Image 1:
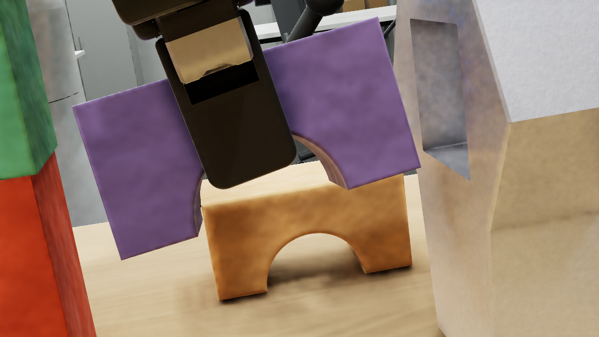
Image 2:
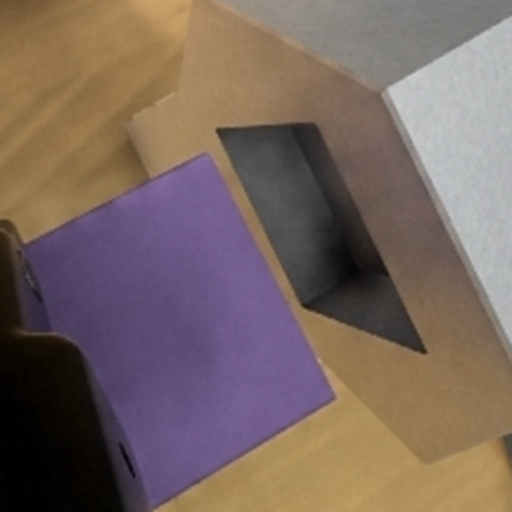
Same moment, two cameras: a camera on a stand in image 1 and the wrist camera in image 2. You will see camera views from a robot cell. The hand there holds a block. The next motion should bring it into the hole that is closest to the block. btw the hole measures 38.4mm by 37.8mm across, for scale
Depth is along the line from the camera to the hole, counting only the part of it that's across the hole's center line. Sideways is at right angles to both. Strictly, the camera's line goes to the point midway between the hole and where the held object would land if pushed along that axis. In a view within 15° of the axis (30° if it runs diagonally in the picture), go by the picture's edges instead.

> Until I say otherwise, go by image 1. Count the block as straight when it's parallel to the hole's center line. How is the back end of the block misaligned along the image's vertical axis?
Tilted down
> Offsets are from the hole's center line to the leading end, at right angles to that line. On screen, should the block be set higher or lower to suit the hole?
lower
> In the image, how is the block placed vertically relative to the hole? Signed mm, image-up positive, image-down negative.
+2.0 mm
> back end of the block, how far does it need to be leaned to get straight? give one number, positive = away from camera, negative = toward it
-2°
